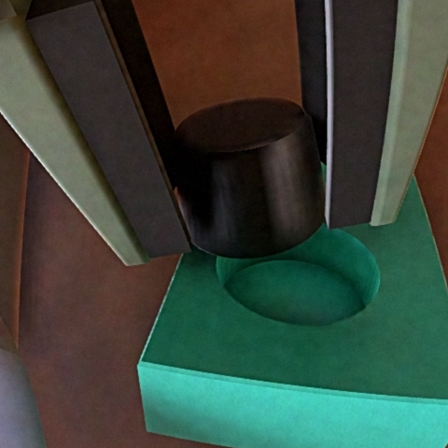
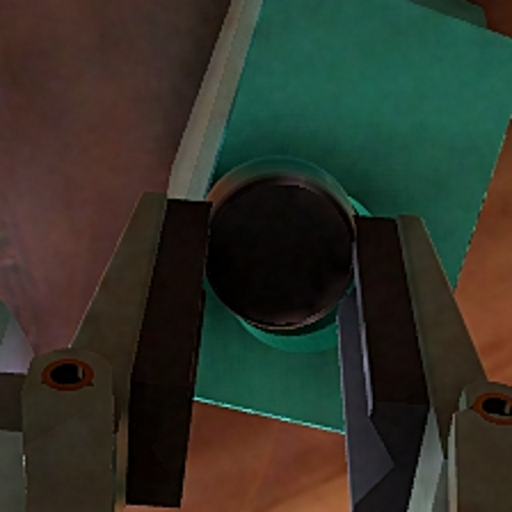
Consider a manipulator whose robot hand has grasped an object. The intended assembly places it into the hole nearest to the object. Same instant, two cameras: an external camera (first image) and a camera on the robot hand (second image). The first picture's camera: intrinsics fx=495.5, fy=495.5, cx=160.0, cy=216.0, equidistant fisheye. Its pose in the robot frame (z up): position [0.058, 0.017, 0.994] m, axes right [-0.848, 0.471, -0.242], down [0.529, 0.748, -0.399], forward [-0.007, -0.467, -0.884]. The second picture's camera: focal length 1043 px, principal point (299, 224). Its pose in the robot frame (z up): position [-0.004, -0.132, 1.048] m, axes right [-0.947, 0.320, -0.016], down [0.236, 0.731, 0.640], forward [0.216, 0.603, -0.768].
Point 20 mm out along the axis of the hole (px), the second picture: (336, 294)
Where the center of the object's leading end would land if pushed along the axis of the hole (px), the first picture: (253, 241)
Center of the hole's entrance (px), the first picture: (299, 264)
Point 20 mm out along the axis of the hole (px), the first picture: (311, 173)
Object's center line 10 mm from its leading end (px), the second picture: (279, 244)
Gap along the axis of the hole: 7.1 mm
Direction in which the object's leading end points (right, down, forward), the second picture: [-0.05, -0.15, 0.99]
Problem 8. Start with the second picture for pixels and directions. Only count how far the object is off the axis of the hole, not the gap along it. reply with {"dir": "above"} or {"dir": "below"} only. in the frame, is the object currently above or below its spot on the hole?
{"dir": "above"}
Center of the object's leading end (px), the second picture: (277, 235)
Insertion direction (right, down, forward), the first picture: [0.05, 0.83, 0.55]
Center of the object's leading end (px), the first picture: (255, 212)
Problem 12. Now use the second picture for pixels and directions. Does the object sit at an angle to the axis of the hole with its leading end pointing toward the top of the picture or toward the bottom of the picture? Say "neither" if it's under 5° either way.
neither
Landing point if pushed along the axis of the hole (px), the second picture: (269, 228)
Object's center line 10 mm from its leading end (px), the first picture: (247, 168)
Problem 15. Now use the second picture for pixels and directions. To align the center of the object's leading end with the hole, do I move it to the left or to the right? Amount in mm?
7.5 mm right
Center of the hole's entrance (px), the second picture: (308, 270)
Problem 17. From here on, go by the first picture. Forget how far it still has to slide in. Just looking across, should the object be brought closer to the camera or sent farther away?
closer
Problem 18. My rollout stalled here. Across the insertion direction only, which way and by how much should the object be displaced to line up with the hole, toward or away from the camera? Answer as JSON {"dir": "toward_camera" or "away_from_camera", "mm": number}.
{"dir": "toward_camera", "mm": 5.9}
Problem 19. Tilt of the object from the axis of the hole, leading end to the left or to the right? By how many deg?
10° right
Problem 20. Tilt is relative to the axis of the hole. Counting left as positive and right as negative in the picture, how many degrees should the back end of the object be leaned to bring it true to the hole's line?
-10°
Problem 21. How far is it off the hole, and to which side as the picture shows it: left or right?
9.6 mm to the left
